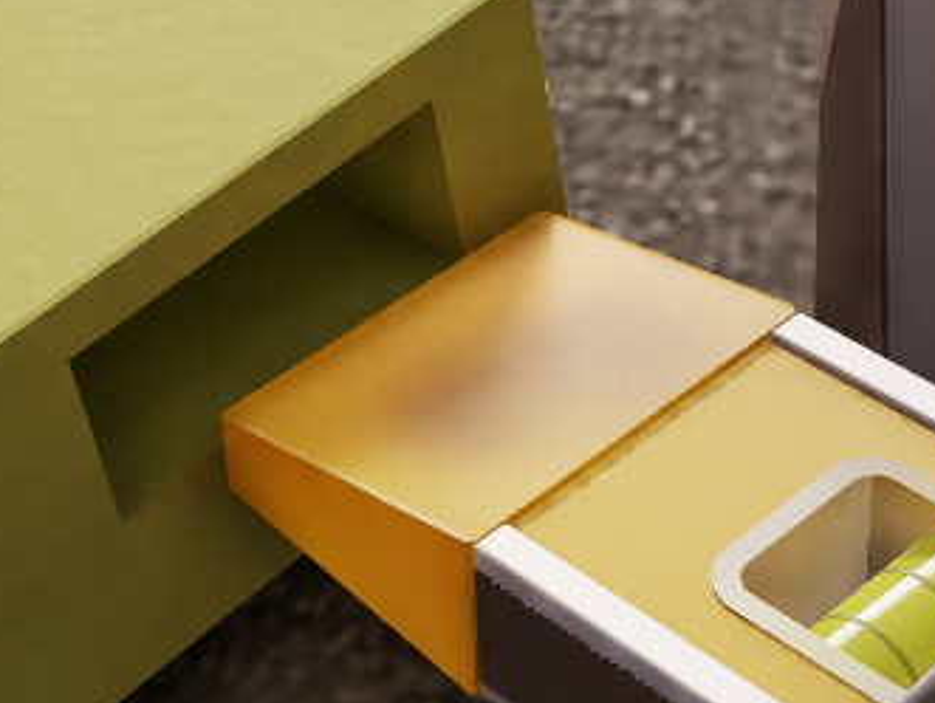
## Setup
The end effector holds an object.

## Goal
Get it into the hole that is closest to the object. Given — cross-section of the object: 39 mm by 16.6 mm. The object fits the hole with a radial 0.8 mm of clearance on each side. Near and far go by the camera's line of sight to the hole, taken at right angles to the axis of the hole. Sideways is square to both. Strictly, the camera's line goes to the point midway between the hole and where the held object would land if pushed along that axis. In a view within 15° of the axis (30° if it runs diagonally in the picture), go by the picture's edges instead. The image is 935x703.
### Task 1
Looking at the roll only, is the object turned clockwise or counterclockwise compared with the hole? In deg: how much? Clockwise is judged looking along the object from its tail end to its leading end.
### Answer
6° clockwise
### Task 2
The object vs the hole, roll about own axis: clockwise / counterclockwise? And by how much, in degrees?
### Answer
6° clockwise
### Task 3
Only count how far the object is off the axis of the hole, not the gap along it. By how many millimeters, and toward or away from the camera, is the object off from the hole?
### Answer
14 mm away from the camera.
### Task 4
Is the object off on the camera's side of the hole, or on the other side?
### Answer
the other side
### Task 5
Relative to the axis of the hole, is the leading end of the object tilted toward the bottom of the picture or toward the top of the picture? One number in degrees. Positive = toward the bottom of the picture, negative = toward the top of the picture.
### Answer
-2
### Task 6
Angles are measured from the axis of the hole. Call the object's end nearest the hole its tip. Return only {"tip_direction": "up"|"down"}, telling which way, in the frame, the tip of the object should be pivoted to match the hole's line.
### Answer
{"tip_direction": "down"}
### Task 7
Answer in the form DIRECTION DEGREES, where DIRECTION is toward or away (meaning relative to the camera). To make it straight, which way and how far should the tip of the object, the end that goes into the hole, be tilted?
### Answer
away 3
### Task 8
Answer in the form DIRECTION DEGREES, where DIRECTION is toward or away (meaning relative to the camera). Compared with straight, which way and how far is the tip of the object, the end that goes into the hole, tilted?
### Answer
toward 3
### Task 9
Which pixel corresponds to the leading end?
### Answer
(387, 341)
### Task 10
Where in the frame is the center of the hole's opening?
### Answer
(279, 307)
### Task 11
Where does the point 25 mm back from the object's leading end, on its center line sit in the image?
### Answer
(597, 471)
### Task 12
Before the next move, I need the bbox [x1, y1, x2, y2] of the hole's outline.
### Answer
[68, 99, 464, 523]
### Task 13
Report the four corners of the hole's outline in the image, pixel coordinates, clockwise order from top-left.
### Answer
(68, 360), (431, 99), (464, 261), (121, 523)
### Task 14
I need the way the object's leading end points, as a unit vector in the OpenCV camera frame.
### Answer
[-0.69, -0.40, 0.60]
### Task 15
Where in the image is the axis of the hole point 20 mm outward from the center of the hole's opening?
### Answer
(444, 402)
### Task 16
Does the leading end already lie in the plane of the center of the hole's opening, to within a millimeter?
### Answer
Yes
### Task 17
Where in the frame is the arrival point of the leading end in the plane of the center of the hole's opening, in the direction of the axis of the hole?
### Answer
(383, 338)
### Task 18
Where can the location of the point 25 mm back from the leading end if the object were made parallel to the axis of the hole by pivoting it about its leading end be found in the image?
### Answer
(595, 458)
